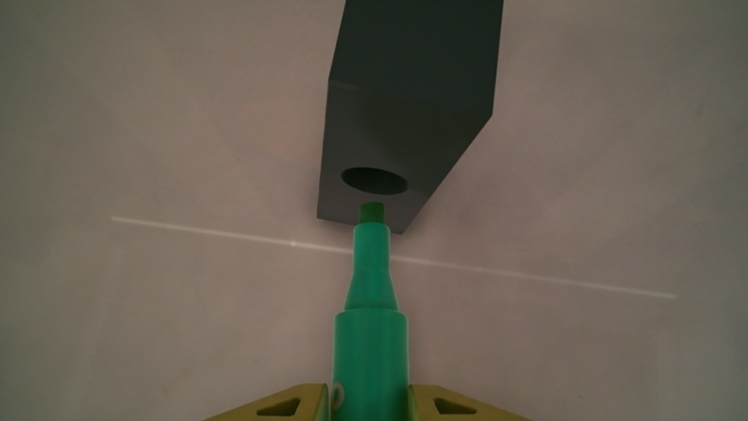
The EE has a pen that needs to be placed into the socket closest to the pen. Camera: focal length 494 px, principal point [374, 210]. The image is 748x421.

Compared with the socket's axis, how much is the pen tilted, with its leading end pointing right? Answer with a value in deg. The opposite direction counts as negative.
-8

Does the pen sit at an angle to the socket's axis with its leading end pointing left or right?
left

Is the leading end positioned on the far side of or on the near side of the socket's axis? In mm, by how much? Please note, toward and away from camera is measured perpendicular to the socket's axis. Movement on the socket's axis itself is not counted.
3.3 mm to the near side

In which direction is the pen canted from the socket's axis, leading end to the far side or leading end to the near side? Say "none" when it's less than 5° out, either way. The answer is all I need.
far side
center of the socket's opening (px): [374, 181]
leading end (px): [372, 202]
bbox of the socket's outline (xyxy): [340, 167, 409, 194]
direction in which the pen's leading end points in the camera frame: [0.01, -0.90, 0.43]
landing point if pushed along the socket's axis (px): [376, 176]
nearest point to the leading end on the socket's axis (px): [370, 206]
